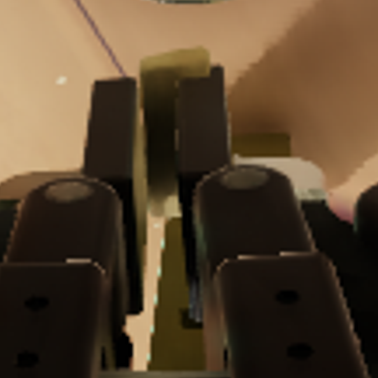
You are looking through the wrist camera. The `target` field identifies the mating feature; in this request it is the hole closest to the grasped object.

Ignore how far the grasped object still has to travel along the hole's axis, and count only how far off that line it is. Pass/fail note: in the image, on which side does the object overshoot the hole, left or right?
Left
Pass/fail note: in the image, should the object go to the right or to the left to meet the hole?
To the right
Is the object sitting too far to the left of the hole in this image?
Yes
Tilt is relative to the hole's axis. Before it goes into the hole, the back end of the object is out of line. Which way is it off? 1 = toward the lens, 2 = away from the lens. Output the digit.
1
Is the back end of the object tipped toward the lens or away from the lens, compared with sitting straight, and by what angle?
Toward the lens, 5°
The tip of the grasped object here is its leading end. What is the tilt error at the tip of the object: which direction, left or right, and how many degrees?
Left, 2°
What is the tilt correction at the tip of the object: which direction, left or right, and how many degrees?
Right, 2°
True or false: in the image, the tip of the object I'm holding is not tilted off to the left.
False
